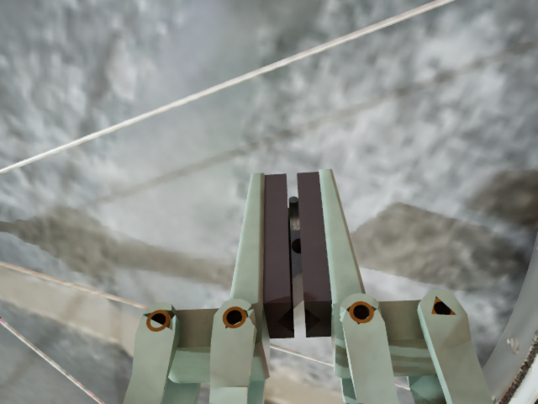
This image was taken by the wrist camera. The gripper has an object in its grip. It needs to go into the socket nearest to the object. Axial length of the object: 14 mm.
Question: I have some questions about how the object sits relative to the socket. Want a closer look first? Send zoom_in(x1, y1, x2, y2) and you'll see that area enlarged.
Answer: zoom_in(250, 190, 350, 290)
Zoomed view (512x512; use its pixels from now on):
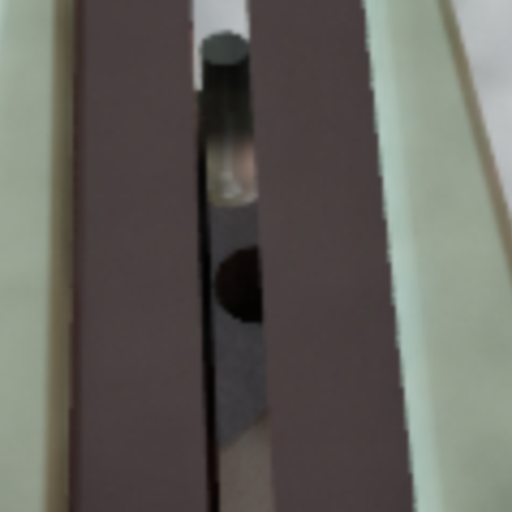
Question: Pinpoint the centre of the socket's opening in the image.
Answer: (258, 284)
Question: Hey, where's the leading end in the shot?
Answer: (231, 184)
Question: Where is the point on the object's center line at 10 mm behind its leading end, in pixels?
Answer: (226, 85)
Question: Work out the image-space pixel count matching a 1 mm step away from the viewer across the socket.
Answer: 11.2
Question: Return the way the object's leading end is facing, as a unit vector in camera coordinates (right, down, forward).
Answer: [0.08, 0.74, 0.67]
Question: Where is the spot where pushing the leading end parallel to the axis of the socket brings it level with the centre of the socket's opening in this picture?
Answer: (235, 259)
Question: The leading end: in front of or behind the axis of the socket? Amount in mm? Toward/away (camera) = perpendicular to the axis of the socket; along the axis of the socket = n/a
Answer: 2.3 mm behind
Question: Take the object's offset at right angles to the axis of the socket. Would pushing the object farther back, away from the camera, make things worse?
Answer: Yes
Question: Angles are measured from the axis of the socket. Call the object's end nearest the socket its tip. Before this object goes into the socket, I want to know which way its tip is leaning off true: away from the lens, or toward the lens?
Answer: Toward the lens
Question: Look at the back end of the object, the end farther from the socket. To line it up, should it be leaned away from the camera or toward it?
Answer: Toward it
